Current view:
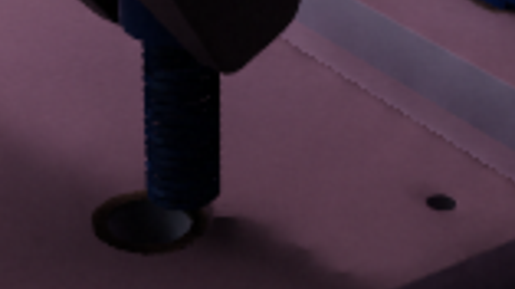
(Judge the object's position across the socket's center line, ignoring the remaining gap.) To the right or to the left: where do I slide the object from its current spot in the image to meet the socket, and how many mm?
To the left, 3.7 mm

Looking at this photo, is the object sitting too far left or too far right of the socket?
It's sitting too far right.
